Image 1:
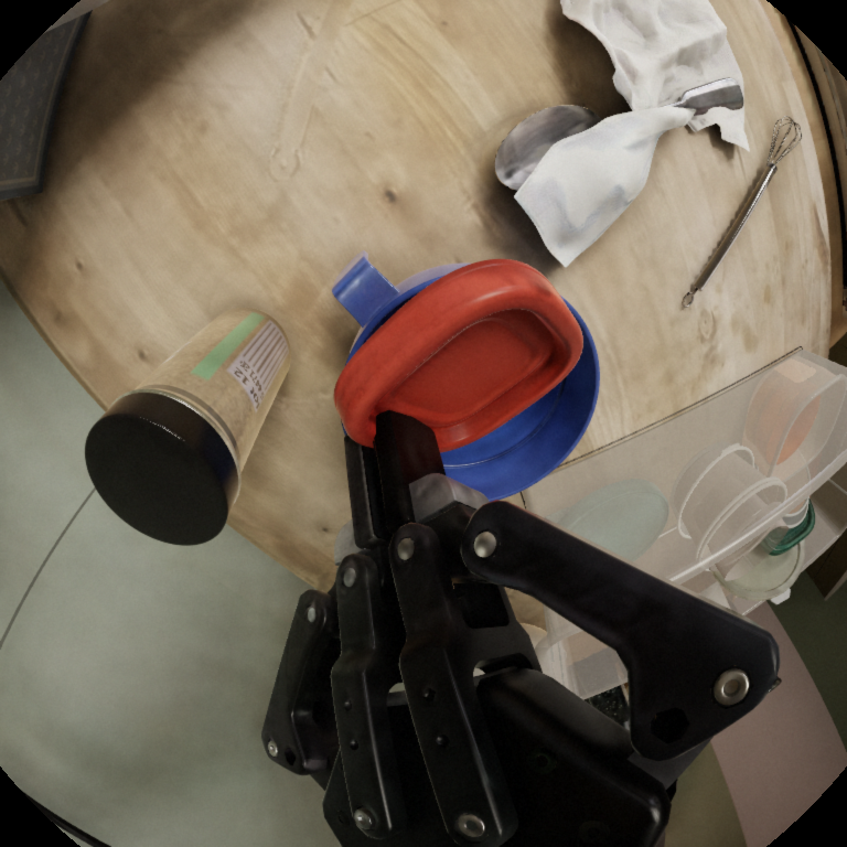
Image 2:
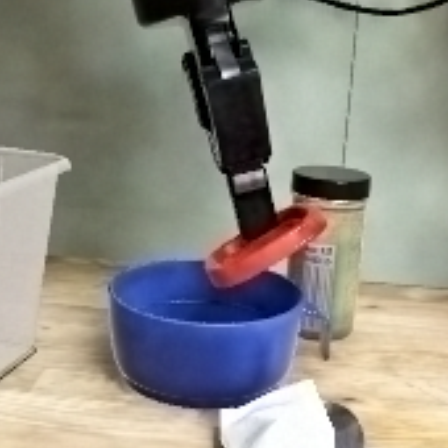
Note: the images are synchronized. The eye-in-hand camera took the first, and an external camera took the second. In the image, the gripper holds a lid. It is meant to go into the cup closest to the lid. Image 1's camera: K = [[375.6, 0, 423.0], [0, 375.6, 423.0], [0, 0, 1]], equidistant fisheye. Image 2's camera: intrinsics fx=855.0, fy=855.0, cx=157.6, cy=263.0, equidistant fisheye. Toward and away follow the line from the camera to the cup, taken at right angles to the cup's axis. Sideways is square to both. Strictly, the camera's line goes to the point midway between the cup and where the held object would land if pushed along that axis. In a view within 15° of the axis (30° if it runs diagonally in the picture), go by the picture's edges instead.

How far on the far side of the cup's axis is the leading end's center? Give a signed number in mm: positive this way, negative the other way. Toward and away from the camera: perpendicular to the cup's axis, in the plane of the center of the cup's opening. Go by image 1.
-31

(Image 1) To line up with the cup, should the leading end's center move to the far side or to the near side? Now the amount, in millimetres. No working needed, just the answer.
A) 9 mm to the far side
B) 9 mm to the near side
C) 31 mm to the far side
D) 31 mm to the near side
C

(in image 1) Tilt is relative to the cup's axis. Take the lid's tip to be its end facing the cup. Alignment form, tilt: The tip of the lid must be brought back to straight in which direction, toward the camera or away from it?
The tip must be brought back 33° away from the camera.

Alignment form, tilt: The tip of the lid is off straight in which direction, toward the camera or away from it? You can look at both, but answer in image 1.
The tip is off straight by 33° toward the camera.

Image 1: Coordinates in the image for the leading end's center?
(461, 369)

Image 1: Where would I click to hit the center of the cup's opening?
(478, 408)

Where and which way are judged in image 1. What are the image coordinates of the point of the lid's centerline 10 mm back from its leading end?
(475, 396)

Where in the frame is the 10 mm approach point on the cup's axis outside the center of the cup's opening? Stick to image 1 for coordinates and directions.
(484, 422)

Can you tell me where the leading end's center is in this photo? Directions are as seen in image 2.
(265, 252)

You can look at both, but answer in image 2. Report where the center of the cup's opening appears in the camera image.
(206, 288)

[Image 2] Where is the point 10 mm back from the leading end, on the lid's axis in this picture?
(256, 236)

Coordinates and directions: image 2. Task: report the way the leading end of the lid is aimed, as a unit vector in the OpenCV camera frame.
[0.51, 0.84, 0.16]

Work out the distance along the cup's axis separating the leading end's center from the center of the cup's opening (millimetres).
24 mm

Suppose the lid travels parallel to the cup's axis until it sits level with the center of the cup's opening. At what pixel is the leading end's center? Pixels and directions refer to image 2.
(262, 295)

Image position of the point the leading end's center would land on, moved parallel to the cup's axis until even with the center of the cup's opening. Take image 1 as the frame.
(447, 340)

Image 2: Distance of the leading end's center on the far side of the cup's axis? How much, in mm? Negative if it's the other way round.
-6

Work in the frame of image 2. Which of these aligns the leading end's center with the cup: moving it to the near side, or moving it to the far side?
far side

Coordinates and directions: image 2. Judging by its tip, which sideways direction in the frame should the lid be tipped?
Left

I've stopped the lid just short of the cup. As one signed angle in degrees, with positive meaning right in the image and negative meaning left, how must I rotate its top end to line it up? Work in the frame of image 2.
33°
